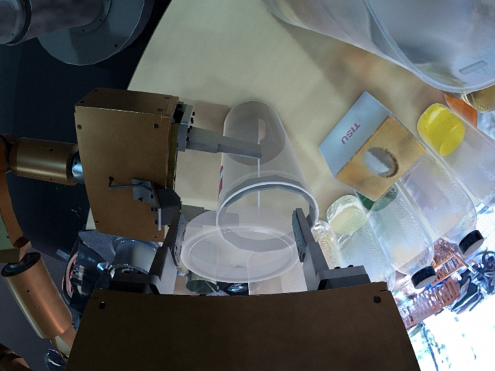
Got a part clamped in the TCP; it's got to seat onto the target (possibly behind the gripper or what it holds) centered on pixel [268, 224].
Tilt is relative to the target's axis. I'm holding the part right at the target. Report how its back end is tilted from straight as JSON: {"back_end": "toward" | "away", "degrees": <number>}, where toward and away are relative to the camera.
{"back_end": "away", "degrees": 5}
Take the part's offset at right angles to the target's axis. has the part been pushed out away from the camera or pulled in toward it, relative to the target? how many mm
pulled in toward the camera, 4.2 mm
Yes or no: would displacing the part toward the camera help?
No
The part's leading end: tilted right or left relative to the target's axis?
Right
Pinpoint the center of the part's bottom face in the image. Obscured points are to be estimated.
[240, 242]
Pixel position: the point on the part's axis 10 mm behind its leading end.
[240, 252]
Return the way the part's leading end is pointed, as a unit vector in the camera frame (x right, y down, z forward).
[-0.04, -0.71, 0.70]
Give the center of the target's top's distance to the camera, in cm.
23.5 cm
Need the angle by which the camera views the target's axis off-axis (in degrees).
49
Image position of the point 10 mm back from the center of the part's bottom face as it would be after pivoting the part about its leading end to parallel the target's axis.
[240, 252]
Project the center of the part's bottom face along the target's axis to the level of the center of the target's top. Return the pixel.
[239, 224]
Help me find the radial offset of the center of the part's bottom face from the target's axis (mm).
26.4
